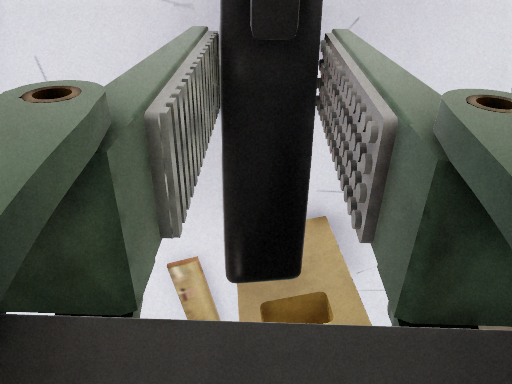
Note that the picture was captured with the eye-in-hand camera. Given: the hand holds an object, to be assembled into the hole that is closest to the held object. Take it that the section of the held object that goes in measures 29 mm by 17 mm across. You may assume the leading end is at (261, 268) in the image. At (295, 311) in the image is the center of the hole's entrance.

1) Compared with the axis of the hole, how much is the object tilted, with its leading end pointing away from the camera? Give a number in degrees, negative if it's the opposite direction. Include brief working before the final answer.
If it were straight, the object would be seen about 50° from end-on
It's seen about 48° from end-on
Its tail end leans 50 - 48 = 2° closer to the camera, so its leading end points farther from the camera
So: 2
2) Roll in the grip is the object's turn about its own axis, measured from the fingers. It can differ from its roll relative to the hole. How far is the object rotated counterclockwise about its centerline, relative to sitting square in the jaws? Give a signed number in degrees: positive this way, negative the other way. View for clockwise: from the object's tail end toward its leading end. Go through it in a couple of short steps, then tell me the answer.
Across its leading end, its midline runs from (225, 270) to (297, 265)
Square in the fingers, that would run from (225, 267) to (297, 269)
So it's rolled about 8° counterclockwise
So: 8
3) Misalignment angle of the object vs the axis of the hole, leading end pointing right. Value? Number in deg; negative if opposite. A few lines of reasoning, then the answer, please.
Leading end at (261, 268)
50 mm back along its center line: (264, 153)
If it were straight, that would be at (236, 154)
The difference has a component of 27.9 px right
At about 3.03 px/mm, that's 27.9 / 3.03 = 9.2 mm
Its tail end leans asin(9.2 / 50) = 11° that way, so its leading end points left
So: -11
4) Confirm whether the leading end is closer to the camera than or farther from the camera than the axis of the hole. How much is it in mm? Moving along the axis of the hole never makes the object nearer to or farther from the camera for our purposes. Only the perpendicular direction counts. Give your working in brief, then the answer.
Leading end at (261, 268), hole at (295, 311)
Gap along the axis ≈ 25.4 mm
Pushed straight in, it lands at (271, 313)
Its miss has a component of 3.0 px farther from the camera
Scale that way ≈ 1.8 px/mm
Offset = 3.0 / 1.8 = 1.7 mm
So: 1.7 mm farther
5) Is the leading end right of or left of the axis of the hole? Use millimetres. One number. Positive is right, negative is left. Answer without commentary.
-10.0
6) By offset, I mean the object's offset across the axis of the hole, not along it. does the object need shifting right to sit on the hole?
yes
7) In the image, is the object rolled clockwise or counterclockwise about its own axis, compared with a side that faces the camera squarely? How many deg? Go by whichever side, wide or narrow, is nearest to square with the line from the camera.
9 deg counterclockwise
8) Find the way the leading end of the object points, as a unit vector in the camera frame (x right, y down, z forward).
[-0.01, 0.85, 0.52]
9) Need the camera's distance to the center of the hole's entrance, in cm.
17.7 cm
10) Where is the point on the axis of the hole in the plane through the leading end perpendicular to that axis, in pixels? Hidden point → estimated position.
(287, 265)
